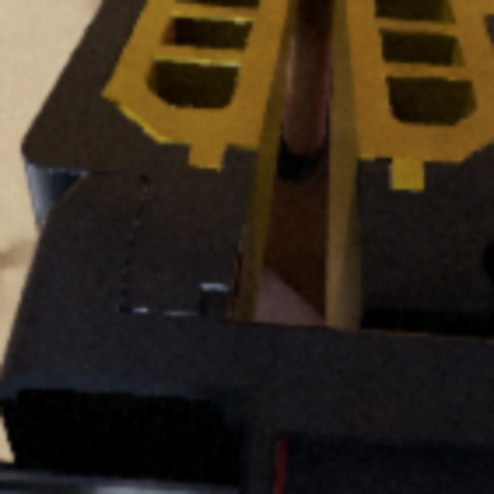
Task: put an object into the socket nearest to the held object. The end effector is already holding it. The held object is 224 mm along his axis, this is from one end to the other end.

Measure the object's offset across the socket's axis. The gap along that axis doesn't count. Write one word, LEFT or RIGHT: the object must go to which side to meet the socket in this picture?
LEFT

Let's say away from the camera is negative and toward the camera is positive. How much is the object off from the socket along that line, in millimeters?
-3.1 mm

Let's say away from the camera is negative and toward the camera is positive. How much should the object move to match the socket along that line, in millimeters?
+3.1 mm

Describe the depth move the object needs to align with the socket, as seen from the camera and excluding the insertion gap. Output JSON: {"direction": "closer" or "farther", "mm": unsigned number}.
{"direction": "closer", "mm": 3.1}
